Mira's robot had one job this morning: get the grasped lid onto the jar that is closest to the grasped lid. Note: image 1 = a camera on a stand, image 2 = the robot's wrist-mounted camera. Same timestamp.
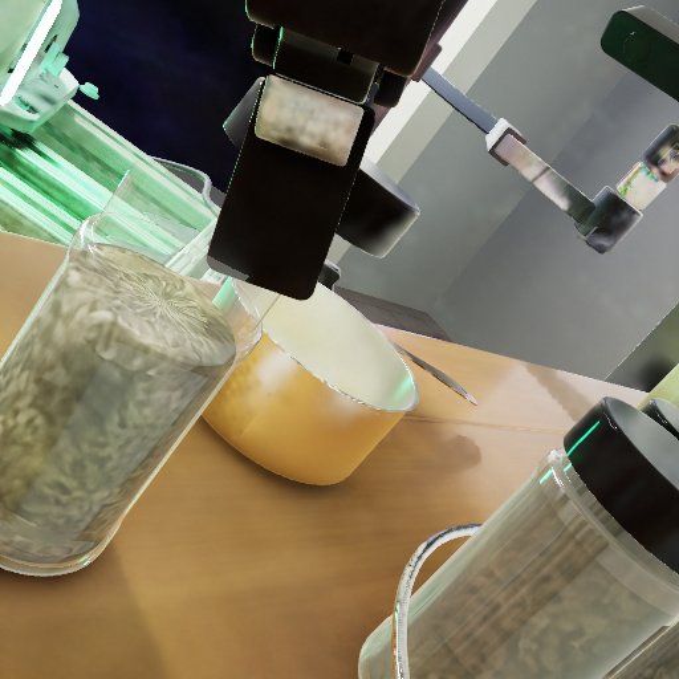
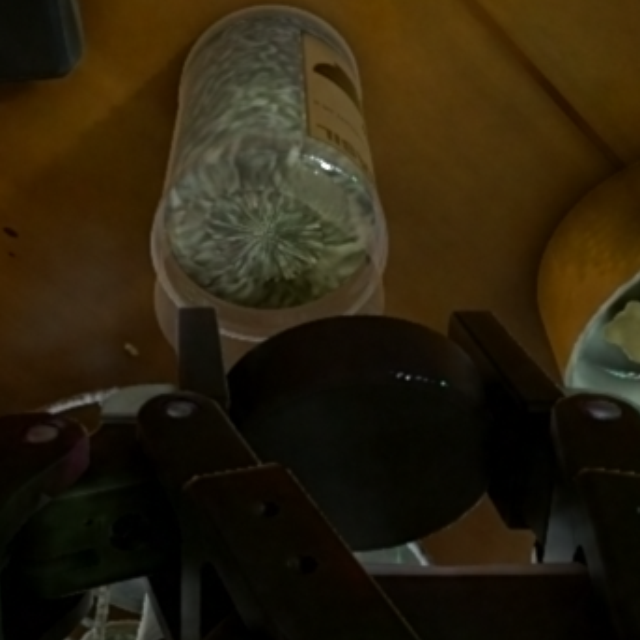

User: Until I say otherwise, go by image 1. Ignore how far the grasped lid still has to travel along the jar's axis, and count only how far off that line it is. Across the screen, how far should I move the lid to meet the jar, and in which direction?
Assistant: 12 mm to the left
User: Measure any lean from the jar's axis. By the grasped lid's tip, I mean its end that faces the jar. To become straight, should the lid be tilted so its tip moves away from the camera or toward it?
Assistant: It should be tilted so its tip moves away from the camera.
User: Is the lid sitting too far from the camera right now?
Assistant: Yes
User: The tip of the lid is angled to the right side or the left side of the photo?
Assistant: It is angled to the left side.
